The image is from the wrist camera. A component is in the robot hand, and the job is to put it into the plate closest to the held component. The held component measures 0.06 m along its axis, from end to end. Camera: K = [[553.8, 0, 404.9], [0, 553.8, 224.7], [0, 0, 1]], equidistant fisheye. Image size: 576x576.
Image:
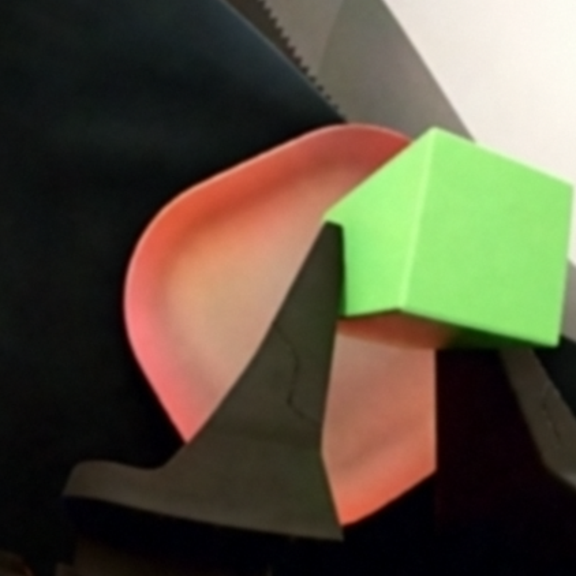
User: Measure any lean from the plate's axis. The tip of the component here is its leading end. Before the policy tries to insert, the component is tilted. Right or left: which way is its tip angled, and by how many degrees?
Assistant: Left, 3 degrees
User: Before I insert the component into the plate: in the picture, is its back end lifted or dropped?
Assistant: Lifted
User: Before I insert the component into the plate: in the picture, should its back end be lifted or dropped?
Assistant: Dropped
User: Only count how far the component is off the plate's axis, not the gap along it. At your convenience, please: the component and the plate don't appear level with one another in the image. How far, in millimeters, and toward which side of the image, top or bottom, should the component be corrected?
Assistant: Toward the bottom, 14.8 mm
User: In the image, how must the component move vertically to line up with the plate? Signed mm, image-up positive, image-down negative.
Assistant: -14.8 mm
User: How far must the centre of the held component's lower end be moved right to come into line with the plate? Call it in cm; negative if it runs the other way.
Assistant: 0.86
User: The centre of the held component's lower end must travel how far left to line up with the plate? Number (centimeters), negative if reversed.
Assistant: -0.86
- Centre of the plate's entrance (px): (341, 329)
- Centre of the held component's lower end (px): (365, 282)
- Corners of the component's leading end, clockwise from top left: (324, 212), (425, 243), (406, 350), (298, 325)
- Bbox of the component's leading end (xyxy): [298, 212, 425, 350]
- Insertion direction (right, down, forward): [-0.37, 0.12, 0.92]
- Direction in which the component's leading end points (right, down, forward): [-0.41, 0.20, 0.89]
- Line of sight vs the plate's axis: 15 degrees
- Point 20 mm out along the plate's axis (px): (357, 332)
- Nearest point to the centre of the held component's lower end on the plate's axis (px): (397, 340)
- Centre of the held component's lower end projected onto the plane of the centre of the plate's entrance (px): (317, 286)
